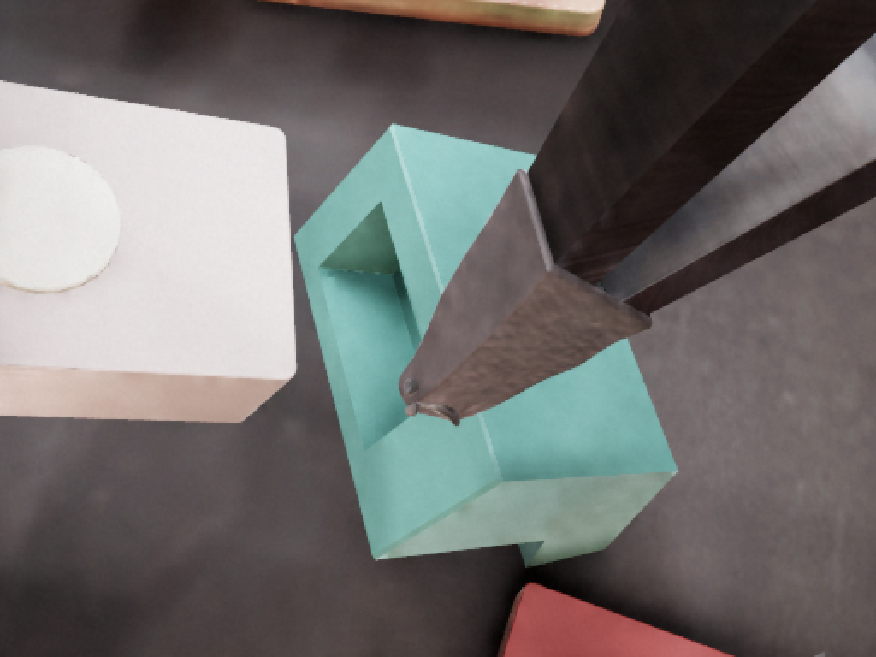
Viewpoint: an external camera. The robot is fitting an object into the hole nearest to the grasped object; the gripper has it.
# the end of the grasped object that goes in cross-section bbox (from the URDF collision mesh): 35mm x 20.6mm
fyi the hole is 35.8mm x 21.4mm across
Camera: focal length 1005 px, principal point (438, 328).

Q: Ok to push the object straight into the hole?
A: No. Swing the object's rear end 12° nearer to the camera, pivoting on its leading end. Twist it 10° anticlockwise, as seen from its rear end. Move the object 5.8 mm toward the bottom of the picture and 15.7 mm further from the camera. Then push it straight in.
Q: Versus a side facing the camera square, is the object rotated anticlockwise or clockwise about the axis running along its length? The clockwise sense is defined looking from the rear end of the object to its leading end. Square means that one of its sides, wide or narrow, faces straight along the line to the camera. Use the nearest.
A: anticlockwise
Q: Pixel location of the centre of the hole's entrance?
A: (372, 326)
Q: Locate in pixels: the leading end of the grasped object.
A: (266, 279)
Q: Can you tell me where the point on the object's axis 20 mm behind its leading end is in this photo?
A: (114, 264)
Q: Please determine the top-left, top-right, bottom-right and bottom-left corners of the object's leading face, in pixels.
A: (286, 128), (297, 380), (247, 423), (241, 196)
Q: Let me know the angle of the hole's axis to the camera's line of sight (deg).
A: 55
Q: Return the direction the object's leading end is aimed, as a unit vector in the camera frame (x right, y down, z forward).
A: [0.89, 0.07, 0.45]
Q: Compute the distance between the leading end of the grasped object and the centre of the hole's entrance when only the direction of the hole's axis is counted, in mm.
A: 29.1
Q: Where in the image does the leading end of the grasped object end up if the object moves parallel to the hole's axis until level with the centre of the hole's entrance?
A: (433, 294)
